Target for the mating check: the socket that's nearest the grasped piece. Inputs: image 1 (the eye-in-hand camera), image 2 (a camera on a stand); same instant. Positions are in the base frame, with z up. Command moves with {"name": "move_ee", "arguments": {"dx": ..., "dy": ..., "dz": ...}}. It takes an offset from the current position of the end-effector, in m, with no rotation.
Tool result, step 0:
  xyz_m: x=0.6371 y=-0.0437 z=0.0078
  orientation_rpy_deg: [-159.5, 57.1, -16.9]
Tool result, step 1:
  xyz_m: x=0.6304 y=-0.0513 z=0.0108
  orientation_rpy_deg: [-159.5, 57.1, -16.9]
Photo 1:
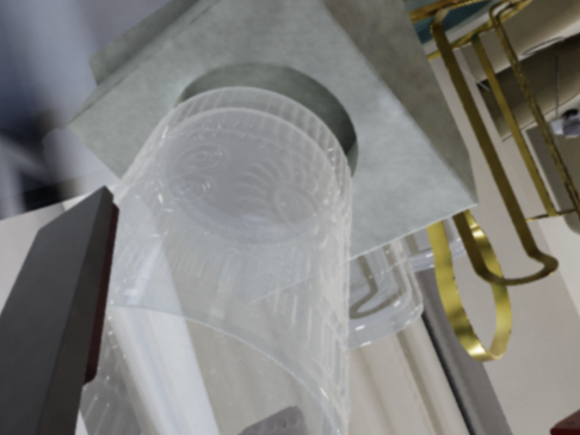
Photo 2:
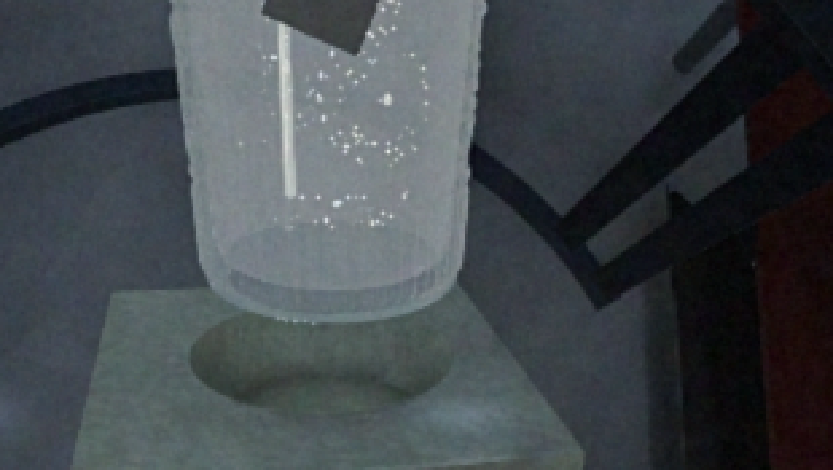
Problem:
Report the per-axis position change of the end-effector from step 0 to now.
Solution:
x=-0.0067 y=-0.0076 z=0.0030
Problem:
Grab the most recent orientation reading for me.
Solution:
[-159.5, 57.1, -16.9]
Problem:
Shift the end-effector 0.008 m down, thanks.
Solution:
{"name": "move_ee", "arguments": {"dx": 0.0000, "dy": 0.0000, "dz": -0.0080}}
